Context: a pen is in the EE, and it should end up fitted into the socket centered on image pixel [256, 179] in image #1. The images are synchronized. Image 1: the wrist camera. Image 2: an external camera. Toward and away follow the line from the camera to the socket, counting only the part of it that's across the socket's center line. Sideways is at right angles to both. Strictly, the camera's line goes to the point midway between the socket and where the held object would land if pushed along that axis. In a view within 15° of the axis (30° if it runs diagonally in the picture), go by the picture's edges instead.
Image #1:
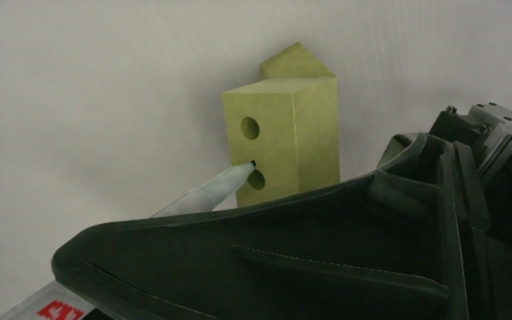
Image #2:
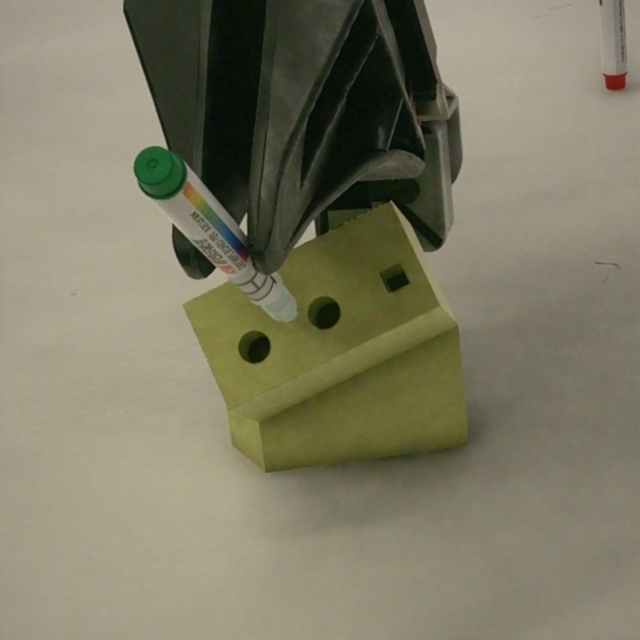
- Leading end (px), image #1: (254, 162)
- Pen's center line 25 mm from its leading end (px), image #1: (216, 190)
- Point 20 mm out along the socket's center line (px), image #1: (223, 199)
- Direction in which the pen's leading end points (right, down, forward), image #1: [0.52, -0.37, 0.77]
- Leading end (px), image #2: (292, 318)
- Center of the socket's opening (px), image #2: (323, 312)
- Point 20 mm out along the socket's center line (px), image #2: (308, 301)
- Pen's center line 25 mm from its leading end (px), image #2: (271, 295)
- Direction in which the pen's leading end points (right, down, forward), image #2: [0.21, 0.24, 0.95]
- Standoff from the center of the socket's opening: 2.0 mm
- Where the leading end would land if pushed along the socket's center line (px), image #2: (294, 319)
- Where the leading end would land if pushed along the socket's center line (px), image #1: (257, 161)
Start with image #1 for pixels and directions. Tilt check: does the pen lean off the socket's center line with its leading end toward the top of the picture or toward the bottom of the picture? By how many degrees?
4 deg up
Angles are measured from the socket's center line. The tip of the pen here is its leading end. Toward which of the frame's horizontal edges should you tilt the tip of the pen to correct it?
Toward the bottom edge
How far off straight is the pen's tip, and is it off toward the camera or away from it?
3°, away from the camera
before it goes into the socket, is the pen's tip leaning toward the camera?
no
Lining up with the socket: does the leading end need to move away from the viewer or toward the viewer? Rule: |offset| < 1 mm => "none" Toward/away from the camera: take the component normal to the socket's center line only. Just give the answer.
Away
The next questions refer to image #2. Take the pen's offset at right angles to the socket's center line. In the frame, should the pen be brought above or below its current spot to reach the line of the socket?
Above
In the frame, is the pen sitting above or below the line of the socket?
Below
